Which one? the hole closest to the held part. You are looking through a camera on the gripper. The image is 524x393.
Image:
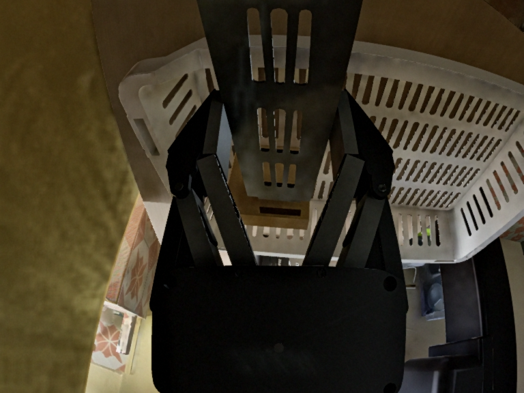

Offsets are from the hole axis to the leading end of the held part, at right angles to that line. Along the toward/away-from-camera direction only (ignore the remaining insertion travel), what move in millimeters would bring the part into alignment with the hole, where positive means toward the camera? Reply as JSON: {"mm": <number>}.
{"mm": 5}
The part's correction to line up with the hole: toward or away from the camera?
Toward
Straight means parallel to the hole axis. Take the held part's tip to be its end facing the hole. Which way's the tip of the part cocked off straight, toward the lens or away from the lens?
Away
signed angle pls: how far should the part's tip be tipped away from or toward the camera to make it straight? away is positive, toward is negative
-11°
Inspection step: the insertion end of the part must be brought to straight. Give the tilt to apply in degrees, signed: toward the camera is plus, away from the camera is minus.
11°
